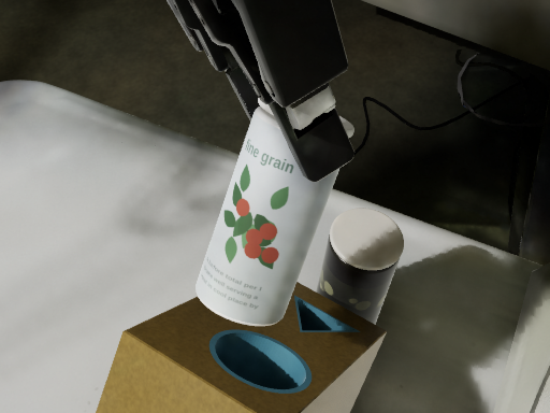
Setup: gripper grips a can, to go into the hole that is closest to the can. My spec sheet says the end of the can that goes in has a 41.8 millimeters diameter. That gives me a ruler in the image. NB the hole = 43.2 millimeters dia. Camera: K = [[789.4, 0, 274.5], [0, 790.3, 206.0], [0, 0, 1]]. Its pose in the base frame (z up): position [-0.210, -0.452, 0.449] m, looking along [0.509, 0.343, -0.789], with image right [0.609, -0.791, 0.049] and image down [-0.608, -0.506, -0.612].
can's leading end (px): [238, 303]
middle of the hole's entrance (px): [261, 359]
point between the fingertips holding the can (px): [305, 153]
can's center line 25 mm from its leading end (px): [257, 254]
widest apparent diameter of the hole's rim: 96 px
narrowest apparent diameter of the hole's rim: 46 px
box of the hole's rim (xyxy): [215, 333, 306, 389]
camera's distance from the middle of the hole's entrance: 36.2 cm
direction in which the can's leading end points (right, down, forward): [-0.34, 0.89, 0.30]
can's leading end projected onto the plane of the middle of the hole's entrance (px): [223, 343]
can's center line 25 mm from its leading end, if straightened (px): [257, 254]
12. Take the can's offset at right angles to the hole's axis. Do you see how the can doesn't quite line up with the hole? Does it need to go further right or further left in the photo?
It needs to go further right.
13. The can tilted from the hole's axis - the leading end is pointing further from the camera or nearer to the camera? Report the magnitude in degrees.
0.4° nearer
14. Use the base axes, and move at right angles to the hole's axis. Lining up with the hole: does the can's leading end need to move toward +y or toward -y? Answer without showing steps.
-y
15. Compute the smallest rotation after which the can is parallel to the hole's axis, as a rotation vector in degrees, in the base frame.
[0, 0, 0]
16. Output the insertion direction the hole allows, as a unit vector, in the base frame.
[-0.60, -0.08, -0.80]
